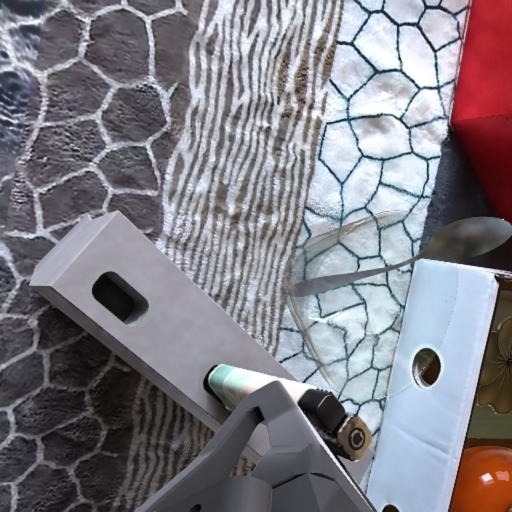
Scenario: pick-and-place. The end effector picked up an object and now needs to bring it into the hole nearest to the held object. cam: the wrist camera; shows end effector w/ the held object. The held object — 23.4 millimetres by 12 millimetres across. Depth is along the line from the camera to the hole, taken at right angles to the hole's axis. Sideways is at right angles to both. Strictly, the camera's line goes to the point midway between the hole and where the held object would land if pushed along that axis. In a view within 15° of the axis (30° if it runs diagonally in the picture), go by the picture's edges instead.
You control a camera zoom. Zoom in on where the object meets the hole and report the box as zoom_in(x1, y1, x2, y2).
zoom_in(130, 230, 380, 480)
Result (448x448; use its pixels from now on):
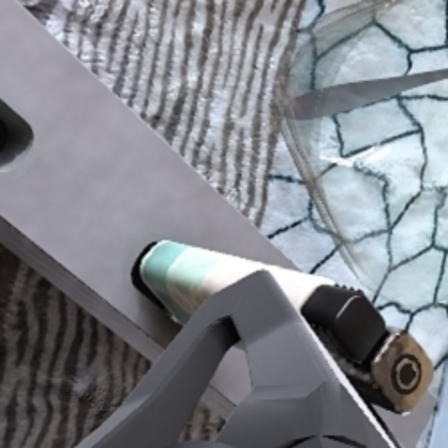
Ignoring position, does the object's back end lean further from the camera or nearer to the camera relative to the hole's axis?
Nearer
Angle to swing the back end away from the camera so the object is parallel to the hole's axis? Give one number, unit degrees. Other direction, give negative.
6
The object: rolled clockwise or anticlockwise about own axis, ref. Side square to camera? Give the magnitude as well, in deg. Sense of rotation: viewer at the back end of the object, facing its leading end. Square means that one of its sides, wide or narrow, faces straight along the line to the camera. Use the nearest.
Clockwise, 27°
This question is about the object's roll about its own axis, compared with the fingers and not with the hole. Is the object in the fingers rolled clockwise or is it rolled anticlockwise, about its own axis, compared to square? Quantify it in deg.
Anticlockwise, 2°
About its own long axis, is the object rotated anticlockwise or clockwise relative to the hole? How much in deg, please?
Clockwise, 9°
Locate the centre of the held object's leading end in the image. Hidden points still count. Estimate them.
[177, 284]
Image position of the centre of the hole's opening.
[171, 283]
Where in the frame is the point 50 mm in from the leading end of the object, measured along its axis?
[289, 320]
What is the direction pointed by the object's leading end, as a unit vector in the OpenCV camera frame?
[-0.49, 0.09, 0.87]
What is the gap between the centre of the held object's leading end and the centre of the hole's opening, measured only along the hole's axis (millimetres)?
2 mm
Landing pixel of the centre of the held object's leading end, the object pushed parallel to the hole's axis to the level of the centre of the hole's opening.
[173, 282]
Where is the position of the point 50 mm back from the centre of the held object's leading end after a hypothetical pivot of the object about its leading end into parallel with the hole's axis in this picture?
[307, 328]
